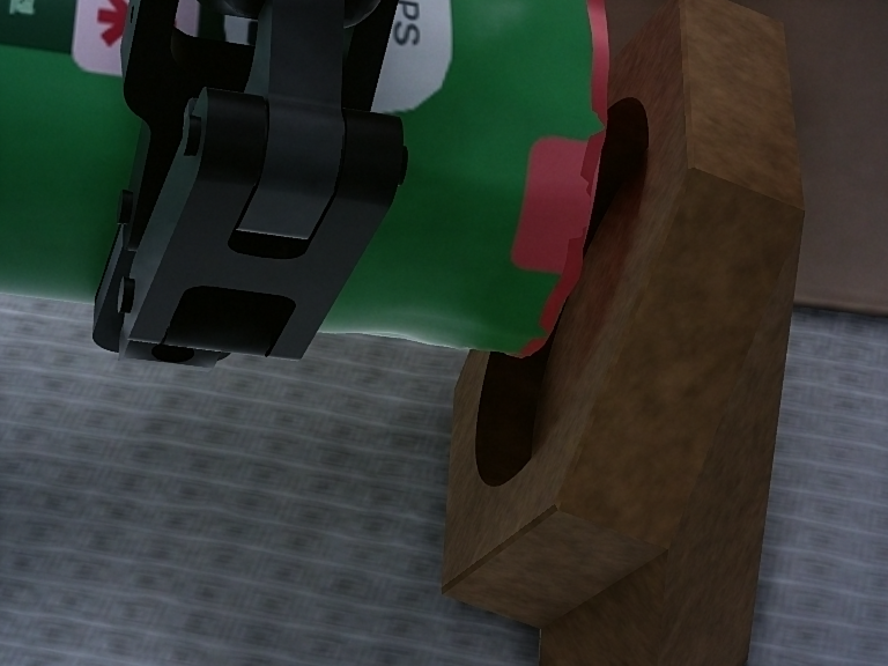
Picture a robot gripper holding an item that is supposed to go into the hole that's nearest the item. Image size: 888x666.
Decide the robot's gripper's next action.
Tilt the item's rear end 12.6° toward the top of the picture and 2.1° further from the camera, pivoting on its leading end. Move the item 20.0 mm toward the bottom of the picture and 2.8 mm nearer to the camera. Then guide it straight in.

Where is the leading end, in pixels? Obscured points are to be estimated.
(554, 161)

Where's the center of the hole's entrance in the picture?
(558, 291)

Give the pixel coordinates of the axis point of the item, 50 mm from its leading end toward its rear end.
(259, 119)

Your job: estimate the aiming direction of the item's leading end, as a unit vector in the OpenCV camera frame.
[0.97, 0.12, 0.22]

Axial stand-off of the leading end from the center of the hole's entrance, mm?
7.9 mm

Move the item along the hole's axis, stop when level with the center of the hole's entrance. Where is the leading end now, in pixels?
(597, 178)

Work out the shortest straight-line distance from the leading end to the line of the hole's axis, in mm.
20.1 mm
